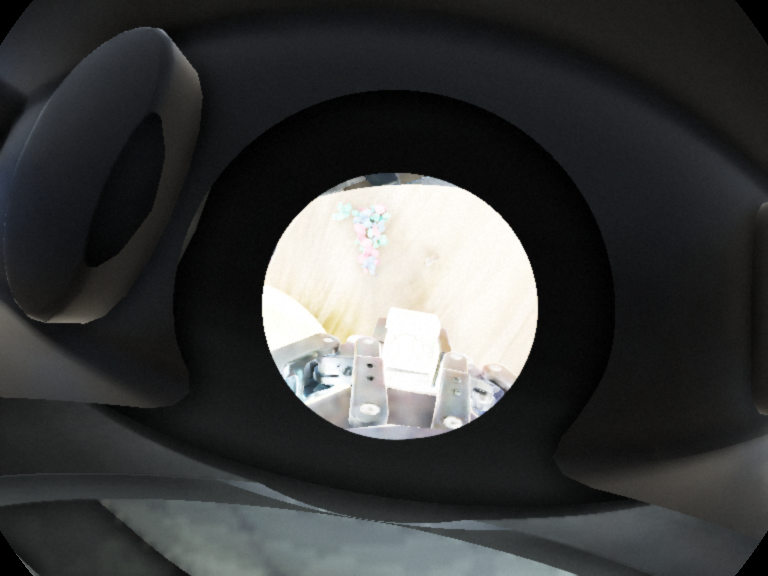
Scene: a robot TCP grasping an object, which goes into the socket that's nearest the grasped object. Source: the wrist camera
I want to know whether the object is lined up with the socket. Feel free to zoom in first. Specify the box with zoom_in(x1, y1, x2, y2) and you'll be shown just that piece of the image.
zoom_in(340, 300, 450, 410)
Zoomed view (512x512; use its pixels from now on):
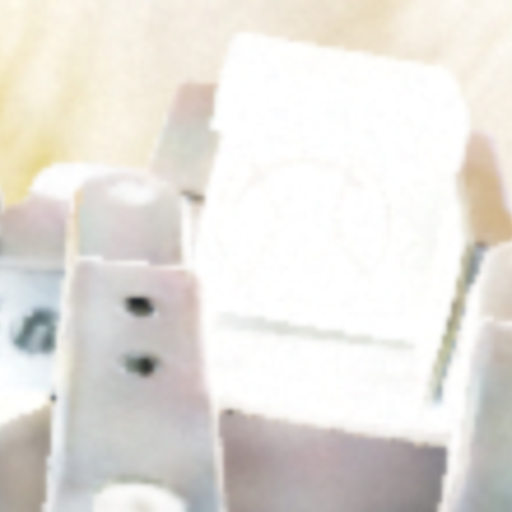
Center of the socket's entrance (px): (318, 303)
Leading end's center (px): (304, 286)
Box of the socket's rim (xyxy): [184, 259, 434, 353]
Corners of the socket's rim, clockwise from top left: (221, 259), (434, 284), (433, 353), (184, 323)
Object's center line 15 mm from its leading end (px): (324, 180)
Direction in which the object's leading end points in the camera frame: [-0.16, 0.98, 0.12]
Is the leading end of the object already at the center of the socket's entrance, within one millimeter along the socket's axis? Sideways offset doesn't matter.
No
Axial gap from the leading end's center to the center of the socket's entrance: 6 mm
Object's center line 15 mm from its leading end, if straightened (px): (315, 177)
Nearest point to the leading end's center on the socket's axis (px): (322, 265)
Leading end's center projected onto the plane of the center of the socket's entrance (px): (299, 326)
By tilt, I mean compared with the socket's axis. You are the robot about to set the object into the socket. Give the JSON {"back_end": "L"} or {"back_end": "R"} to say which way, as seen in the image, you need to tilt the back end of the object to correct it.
{"back_end": "L"}
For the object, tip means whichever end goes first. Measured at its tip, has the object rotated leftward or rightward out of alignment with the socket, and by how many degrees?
Leftward, 5°
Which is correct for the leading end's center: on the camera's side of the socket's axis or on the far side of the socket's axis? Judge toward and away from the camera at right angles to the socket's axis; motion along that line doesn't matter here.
Camera's side
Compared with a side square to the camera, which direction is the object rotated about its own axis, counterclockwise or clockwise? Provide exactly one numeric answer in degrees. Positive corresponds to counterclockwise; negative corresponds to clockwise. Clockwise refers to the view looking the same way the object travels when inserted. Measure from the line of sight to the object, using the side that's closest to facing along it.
3
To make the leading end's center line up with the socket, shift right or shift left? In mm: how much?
2 mm right
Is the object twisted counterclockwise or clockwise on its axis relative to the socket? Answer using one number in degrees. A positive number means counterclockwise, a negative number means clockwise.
5
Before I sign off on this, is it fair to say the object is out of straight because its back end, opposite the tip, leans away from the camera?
No
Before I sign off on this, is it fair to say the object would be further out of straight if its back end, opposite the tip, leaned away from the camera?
No
